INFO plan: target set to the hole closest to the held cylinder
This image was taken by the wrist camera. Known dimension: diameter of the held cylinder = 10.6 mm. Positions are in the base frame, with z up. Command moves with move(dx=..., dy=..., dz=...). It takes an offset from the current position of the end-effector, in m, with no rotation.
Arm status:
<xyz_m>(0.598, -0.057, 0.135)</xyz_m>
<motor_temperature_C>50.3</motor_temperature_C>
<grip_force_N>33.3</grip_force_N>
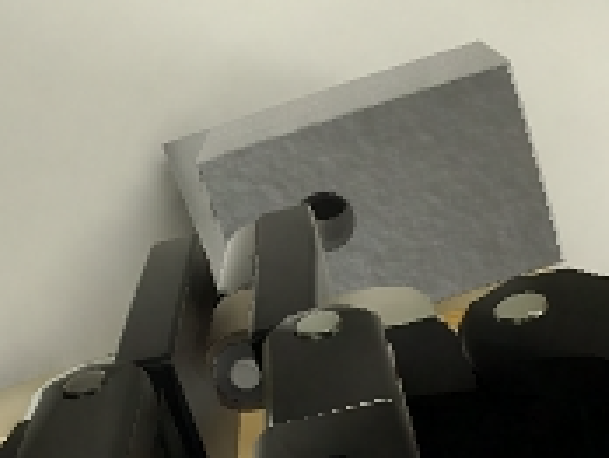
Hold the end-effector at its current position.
move(dx=0.000, dy=0.000, dz=0.000)
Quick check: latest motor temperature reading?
50.3 C
